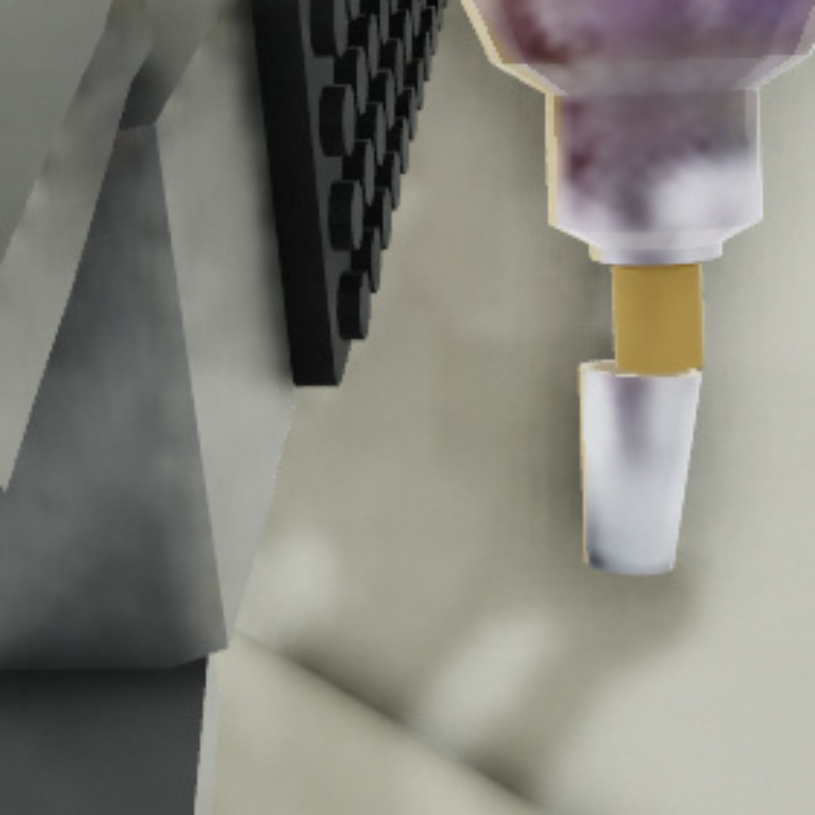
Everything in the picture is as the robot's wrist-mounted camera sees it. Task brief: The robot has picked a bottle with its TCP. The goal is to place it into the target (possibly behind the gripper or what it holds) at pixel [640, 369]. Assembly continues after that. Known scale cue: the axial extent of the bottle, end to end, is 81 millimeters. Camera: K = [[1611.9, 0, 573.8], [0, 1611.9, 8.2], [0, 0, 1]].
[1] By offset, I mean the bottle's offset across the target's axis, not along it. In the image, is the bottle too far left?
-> No
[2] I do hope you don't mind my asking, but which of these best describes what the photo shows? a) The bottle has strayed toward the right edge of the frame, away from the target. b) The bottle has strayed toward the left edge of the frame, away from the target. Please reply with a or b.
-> a
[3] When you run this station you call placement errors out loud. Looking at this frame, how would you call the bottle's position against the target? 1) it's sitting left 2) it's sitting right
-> 2
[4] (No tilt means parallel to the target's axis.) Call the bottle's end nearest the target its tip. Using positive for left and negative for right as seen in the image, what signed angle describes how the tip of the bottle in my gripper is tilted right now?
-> -5°
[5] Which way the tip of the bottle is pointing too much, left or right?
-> It points too much to the right.
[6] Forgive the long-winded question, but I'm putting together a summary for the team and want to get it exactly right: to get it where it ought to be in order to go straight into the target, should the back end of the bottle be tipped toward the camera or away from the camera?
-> Away
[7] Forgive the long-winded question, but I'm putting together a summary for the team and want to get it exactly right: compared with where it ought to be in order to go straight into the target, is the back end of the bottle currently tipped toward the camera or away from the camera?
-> Toward
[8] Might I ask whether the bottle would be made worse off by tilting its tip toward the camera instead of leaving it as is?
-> No
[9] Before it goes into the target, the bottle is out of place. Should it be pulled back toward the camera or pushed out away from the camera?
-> Pushed out
